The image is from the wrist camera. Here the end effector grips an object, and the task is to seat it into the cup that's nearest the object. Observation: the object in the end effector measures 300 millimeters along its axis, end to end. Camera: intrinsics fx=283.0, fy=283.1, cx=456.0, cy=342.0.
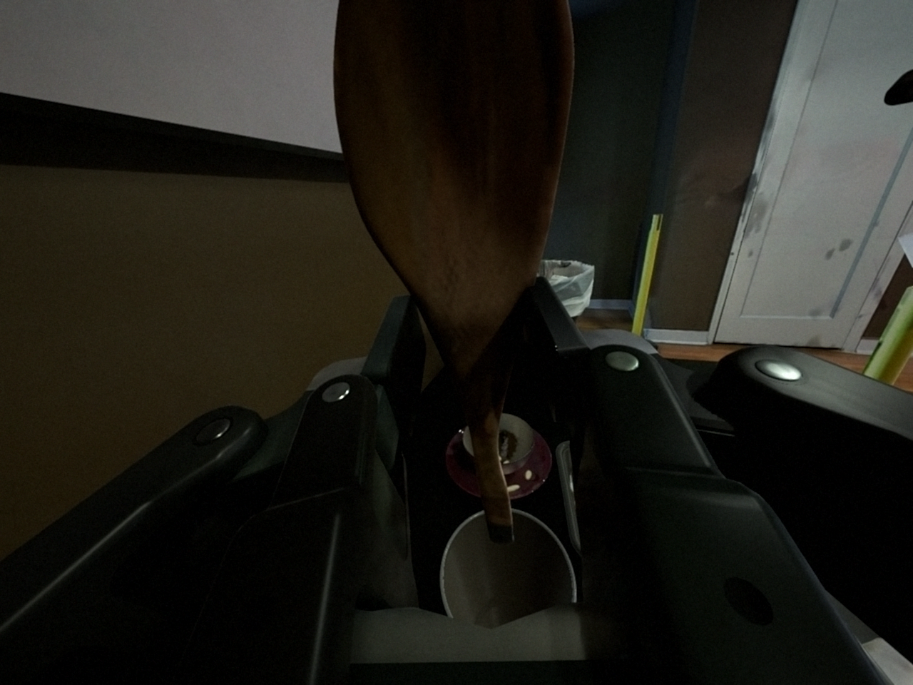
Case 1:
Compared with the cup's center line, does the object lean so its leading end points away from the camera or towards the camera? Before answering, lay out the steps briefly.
Leading end at x=503, y=541
50 mm back along its center line: x=500, y=518
If it were straight, that would be at x=500, y=498
The difference has a component of 18.1 px towards the camera
At about 1.33 px/mm, that's 18.1 / 1.33 = 13.6 mm
Its rear end leans asin(13.6 / 50) = 16° that way, so its leading end points away from the camera
Answer: away
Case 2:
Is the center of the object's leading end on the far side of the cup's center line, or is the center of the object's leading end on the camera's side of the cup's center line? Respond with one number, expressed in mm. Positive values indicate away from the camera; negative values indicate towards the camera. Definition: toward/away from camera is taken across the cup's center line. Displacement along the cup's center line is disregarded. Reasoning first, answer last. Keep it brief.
Leading end at x=503, y=541, cup at x=505, y=569
Gap along the axis ≈ 0.8 mm
Pushed straight in, it lands at x=503, y=542
Its miss has a component of 27.2 px away from the camera
Scale that way ≈ 1.42 px/mm
Offset = 27.2 / 1.42 = 19.2 mm
Answer: 19.2
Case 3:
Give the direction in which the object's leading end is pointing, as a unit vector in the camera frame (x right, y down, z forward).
[0.14, 0.76, 0.63]
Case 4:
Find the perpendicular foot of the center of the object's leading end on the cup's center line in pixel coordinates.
x=505, y=568
